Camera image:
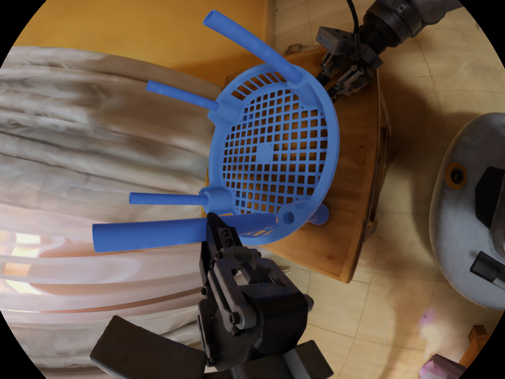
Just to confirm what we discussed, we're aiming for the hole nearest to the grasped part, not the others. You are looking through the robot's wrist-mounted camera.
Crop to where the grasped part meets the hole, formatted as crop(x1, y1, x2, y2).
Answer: crop(210, 150, 320, 260)
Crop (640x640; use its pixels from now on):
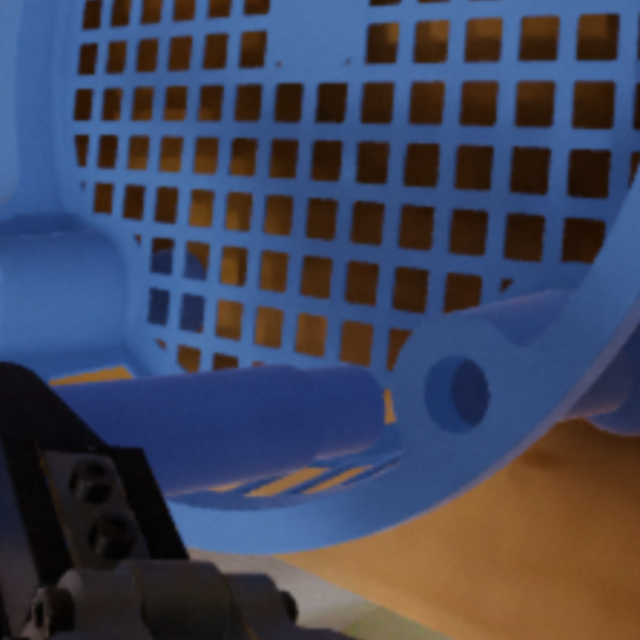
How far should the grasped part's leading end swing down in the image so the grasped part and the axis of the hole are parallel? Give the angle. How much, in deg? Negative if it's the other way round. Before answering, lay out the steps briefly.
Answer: Leading end at (355, 407)
50 mm back along its center line: (161, 436)
If it were straight, that would be at (173, 426)
The difference has a component of 8.6 px down in the image
At about 5.75 px/mm, that's 8.6 / 5.75 = 1.5 mm
Its rear end leans asin(1.5 / 50) = 2° that way, so its leading end points up in the image
Answer: 2
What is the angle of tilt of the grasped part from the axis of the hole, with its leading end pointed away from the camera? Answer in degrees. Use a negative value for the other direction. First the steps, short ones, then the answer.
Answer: If it were straight, the grasped part would be seen about 39° from end-on
It's seen about 43° from end-on
Its rear end leans 43 - 39 = 4° away from the camera, so its leading end points towards the camera
Answer: -4
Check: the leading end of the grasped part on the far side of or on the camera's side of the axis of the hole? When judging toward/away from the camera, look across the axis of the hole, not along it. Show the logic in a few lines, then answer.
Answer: Leading end at (355, 407), hole at (455, 394)
Gap along the axis ≈ 44.7 mm
Pushed straight in, it lands at (473, 392)
Its miss has a component of 17.9 px towards the camera
Scale that way ≈ 3.52 px/mm
Offset = 17.9 / 3.52 = 5.1 mm
Answer: camera's side
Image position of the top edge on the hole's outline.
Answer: (451, 355)
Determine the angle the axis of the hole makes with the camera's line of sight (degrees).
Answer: 34
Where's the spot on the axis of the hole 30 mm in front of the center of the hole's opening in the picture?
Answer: (379, 403)
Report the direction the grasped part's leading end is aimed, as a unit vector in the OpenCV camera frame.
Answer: [0.74, 0.01, 0.67]
